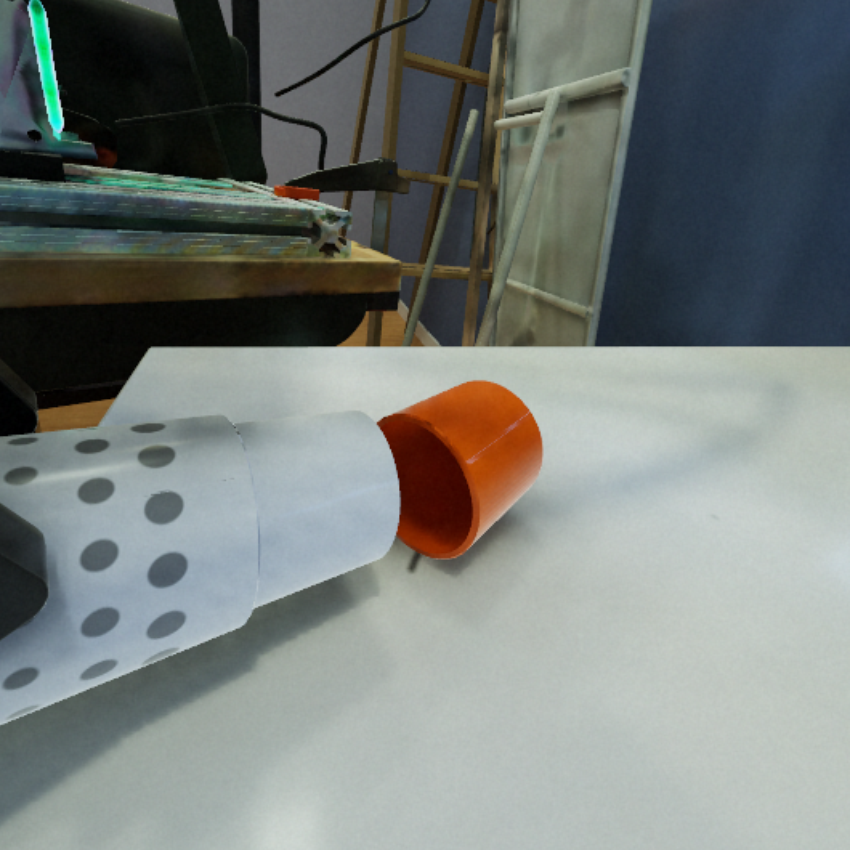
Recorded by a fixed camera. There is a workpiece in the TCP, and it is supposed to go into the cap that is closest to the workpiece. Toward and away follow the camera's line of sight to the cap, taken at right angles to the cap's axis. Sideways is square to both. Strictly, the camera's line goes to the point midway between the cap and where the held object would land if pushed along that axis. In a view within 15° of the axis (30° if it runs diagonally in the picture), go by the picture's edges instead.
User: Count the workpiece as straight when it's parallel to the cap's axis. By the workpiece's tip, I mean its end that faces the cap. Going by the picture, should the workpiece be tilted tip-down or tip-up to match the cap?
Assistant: tip-up
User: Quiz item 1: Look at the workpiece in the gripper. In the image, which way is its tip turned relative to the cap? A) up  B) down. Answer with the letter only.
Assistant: B
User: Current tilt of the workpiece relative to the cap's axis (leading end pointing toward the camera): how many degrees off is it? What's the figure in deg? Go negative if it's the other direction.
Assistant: 4
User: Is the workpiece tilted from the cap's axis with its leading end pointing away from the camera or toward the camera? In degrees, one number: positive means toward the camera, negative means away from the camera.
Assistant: 4
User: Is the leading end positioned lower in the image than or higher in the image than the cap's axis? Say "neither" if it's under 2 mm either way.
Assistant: higher
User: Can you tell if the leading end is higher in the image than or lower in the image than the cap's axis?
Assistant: higher
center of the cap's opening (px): [415, 487]
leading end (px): [358, 483]
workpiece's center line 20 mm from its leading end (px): [218, 517]
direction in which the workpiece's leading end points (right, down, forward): [0.72, -0.01, 0.69]
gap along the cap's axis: 9.5 mm
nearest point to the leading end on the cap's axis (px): [374, 514]
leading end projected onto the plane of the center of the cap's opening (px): [400, 459]
